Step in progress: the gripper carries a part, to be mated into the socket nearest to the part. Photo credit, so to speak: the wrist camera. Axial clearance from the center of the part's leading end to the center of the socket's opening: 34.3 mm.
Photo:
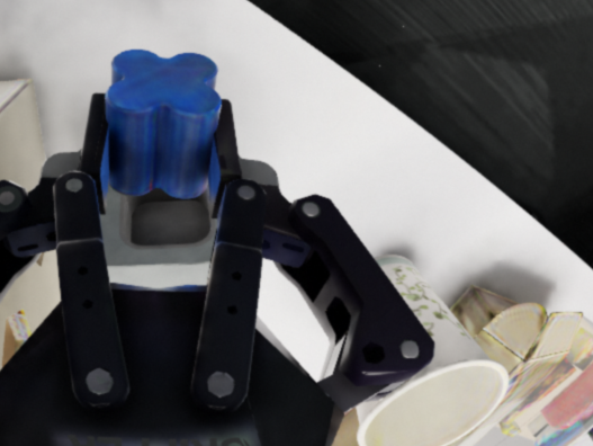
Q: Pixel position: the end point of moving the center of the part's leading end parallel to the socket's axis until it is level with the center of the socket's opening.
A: (166, 213)

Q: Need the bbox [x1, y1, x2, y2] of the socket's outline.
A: [123, 175, 210, 245]

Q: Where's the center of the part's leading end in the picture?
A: (158, 164)

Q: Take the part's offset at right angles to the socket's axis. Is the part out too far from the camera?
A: No

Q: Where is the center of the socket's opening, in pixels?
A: (166, 209)

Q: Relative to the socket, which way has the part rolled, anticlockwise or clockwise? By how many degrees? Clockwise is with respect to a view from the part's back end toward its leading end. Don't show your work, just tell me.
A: 1° clockwise

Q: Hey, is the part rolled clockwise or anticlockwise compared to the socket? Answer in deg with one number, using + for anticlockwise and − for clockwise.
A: -1

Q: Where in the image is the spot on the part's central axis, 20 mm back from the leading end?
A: (160, 124)

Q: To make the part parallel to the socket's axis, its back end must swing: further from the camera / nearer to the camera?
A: nearer

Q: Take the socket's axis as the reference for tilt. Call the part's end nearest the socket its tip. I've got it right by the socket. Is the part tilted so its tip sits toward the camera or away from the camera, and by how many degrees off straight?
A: Tip toward the camera, 5°

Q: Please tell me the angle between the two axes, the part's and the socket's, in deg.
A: 10
